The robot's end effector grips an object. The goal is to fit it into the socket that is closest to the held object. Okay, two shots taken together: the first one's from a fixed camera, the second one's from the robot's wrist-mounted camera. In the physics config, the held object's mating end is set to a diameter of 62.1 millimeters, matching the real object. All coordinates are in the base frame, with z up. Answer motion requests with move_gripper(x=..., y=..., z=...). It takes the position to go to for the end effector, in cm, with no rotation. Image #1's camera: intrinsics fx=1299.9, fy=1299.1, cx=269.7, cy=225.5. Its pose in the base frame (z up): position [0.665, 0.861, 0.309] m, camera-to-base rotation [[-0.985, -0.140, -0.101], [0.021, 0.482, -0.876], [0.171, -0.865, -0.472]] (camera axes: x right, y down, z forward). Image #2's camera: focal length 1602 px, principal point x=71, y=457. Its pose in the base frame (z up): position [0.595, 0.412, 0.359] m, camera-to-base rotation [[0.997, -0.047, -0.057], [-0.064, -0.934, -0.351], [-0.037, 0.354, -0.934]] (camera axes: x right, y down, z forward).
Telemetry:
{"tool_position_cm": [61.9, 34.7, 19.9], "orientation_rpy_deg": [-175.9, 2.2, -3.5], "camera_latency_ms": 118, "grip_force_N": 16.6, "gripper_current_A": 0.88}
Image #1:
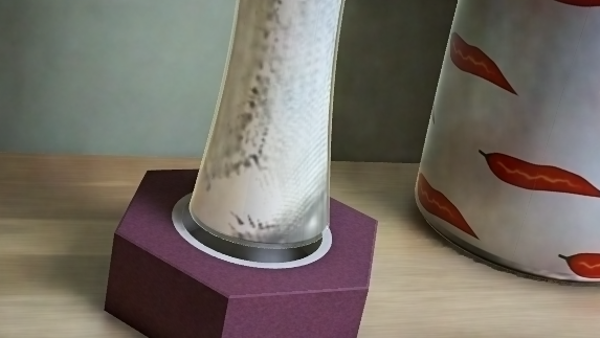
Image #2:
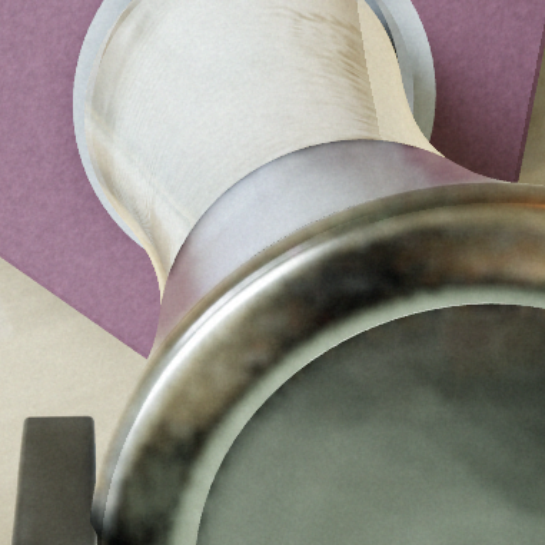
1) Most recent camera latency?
118 ms
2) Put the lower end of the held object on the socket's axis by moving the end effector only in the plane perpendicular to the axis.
move_gripper(x=62.1, y=34.8, z=19.9)
